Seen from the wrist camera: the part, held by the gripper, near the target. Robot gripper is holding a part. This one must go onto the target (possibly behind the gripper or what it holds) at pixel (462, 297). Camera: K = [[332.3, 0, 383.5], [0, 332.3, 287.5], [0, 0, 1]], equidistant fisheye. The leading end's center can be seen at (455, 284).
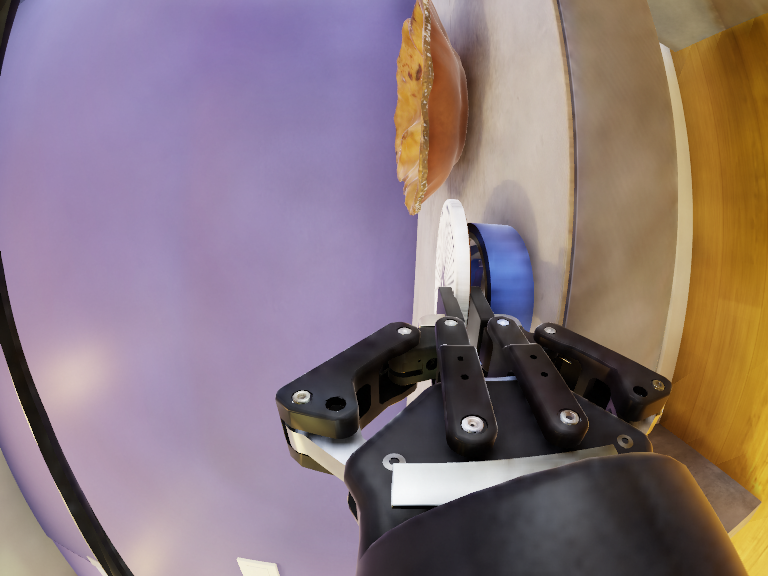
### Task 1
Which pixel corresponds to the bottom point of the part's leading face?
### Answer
(451, 367)

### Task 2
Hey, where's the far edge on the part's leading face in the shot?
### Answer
(444, 285)

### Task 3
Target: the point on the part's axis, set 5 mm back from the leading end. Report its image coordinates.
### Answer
(447, 284)

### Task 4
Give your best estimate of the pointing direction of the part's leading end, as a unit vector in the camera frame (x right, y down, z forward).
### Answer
[1.00, 0.03, -0.06]

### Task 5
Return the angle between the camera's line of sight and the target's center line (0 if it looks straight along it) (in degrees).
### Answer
73°

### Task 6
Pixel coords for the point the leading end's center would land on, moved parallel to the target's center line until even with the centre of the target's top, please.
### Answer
(465, 284)

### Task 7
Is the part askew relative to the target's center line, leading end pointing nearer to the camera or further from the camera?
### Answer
nearer

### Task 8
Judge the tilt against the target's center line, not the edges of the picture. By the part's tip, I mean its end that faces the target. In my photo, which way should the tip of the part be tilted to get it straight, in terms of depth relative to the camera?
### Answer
Away from the camera

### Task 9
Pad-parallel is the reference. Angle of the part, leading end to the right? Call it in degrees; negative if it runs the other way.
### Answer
89

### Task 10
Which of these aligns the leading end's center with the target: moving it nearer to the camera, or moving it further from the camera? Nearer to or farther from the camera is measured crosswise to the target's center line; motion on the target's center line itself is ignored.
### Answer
further
